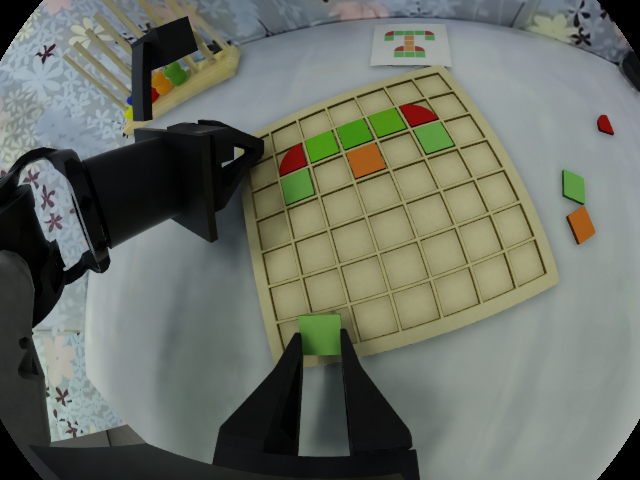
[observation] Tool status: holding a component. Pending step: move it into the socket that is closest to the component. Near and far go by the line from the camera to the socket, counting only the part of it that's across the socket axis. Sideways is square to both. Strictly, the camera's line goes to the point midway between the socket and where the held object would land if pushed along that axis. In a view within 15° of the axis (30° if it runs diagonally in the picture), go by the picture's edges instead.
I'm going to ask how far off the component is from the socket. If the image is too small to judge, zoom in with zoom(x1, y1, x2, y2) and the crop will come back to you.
zoom(280, 280, 390, 390)
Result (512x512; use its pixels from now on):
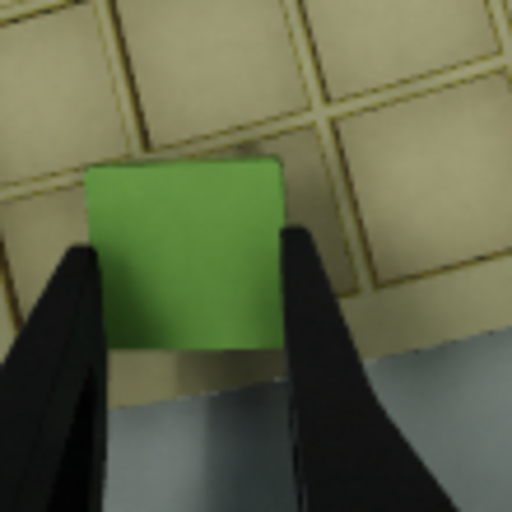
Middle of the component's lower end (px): (191,251)
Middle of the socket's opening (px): (251,229)
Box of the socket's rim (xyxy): [149, 125, 357, 328]
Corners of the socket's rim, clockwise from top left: (149,168), (313,125), (357,291), (190,328)
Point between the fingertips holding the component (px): (190,264)
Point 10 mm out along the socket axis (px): (232,238)
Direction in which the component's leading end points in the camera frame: [0.14, 0.10, 0.99]
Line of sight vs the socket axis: 17°
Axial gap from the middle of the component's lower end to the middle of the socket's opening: 26.9 mm
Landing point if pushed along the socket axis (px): (247,226)

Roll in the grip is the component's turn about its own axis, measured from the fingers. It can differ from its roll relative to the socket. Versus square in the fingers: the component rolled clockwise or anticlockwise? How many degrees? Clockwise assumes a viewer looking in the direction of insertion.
1° anticlockwise

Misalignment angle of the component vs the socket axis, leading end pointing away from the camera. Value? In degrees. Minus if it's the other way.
6

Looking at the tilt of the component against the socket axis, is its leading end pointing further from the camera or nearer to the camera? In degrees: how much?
6° further

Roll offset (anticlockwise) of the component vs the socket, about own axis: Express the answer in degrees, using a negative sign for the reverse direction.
-12

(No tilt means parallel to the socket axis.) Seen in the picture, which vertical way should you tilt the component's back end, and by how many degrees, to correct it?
Up, 11°
